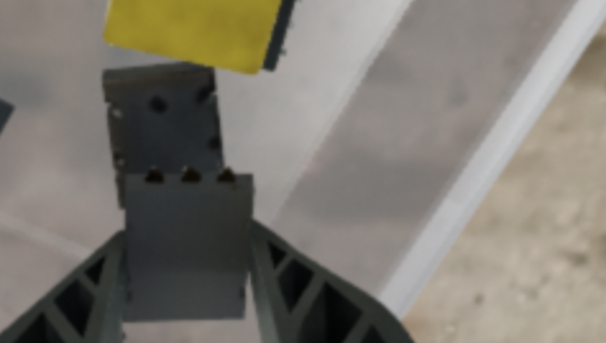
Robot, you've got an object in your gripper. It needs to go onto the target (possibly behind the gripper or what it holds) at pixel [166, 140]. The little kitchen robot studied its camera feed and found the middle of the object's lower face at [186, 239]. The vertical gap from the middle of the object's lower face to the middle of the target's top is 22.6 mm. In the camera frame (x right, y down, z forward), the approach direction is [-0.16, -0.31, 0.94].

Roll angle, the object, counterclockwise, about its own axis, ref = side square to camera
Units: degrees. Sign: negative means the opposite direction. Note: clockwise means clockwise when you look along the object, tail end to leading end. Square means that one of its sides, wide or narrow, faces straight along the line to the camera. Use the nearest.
-4

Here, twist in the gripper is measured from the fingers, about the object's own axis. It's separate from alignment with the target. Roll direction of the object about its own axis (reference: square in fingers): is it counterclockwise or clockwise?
Clockwise

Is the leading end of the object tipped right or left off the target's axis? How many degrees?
Left, 1°

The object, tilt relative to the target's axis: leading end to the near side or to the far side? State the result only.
Near side

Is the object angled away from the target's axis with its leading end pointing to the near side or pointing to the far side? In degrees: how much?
Near side, 7°

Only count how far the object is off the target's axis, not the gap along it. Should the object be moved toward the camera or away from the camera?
toward the camera

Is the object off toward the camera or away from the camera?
away from the camera

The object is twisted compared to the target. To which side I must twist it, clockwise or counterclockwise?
Counterclockwise

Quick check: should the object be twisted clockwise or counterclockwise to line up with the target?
counterclockwise

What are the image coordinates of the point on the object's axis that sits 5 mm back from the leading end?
[187, 259]

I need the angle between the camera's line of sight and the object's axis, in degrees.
38°

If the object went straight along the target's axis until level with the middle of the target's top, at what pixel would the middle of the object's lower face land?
[186, 173]
